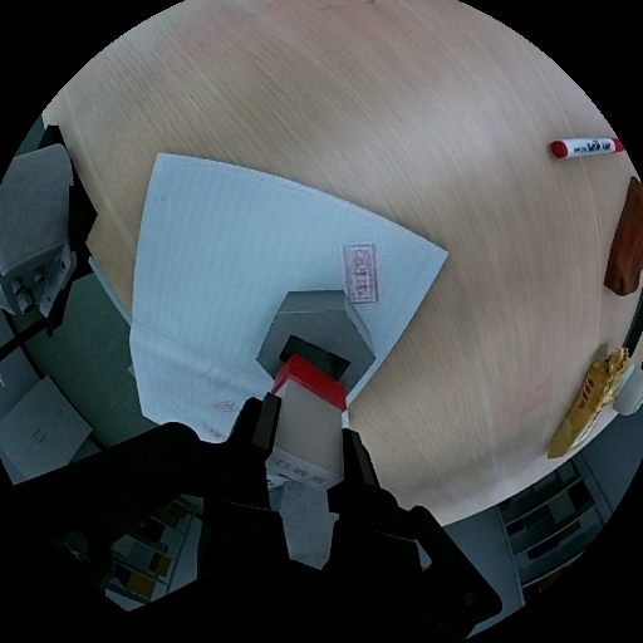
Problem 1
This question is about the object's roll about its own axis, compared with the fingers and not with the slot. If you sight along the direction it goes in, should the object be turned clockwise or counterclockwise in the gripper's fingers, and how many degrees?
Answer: Counterclockwise, 7.2 degrees

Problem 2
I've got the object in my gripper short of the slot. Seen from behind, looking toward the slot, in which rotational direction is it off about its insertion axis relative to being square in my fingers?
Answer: Clockwise

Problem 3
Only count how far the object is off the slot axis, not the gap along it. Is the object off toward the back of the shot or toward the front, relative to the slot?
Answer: Toward the back

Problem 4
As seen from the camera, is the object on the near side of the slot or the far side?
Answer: far

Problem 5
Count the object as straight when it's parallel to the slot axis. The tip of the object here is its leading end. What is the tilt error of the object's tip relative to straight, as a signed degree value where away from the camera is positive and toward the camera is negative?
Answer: +4.9°

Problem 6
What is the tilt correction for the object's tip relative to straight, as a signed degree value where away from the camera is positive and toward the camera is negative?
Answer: -4.9°

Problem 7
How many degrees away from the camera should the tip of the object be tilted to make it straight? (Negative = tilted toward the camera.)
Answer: -4.9°

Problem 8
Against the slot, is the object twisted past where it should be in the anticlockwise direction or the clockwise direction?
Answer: clockwise

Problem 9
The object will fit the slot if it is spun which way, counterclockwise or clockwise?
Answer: counterclockwise

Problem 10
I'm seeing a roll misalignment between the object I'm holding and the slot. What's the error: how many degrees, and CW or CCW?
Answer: 11.1° CW
